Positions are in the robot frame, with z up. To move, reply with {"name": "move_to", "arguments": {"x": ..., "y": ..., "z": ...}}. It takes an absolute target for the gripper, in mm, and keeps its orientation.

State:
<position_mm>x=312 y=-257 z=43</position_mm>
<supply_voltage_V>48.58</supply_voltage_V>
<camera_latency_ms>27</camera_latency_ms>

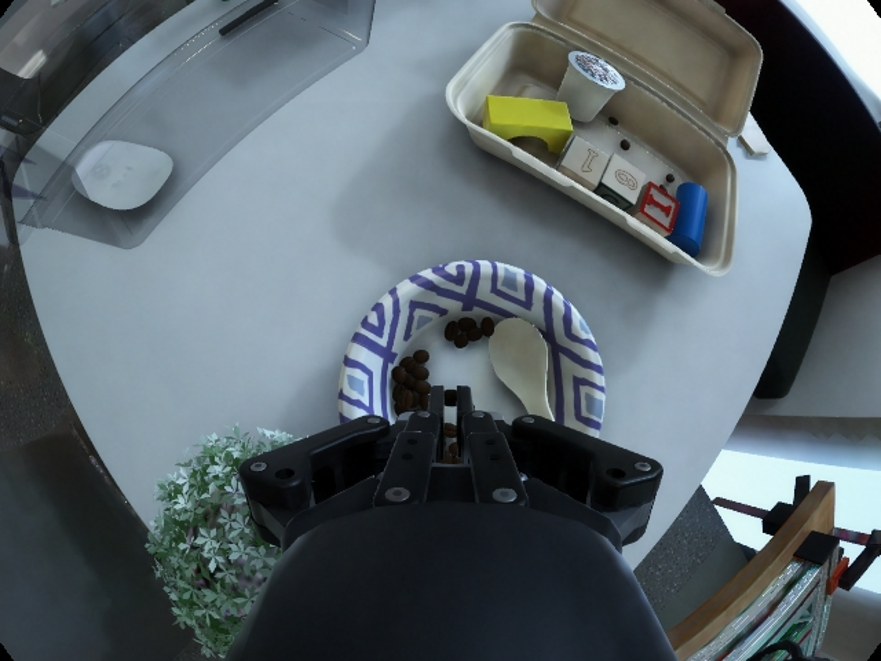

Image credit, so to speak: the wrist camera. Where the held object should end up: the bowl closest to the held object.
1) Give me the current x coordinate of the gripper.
312 mm
